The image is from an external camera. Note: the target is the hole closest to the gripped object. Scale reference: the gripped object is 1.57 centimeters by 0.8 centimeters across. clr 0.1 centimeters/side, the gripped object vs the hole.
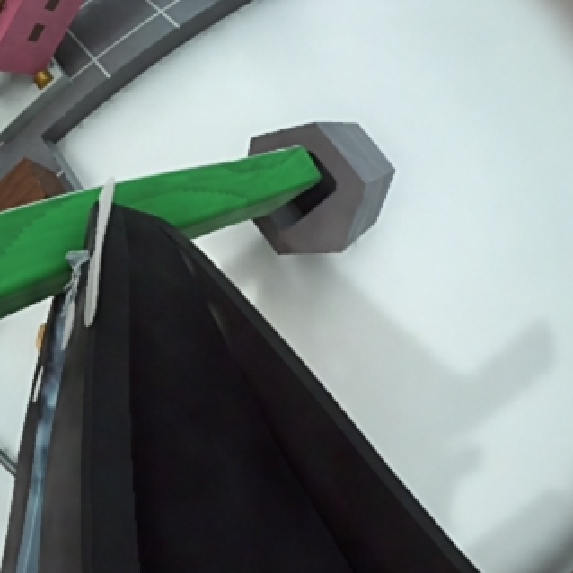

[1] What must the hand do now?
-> Roll the gripped object 8° anticlockwise, as seen from its rear end. Shift the gripped object 3 mm toward the bottom of the picture and 1 mm further from the camera. Then slide it straight in.

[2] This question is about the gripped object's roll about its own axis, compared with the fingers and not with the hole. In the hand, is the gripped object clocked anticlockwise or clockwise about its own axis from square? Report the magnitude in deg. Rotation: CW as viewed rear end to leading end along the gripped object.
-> clockwise, 8°

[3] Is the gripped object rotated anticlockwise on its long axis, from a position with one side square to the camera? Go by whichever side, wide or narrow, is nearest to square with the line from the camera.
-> yes
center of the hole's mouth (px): (296, 192)
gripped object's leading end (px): (284, 180)
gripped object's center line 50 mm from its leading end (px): (62, 245)
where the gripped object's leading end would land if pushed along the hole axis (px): (295, 177)
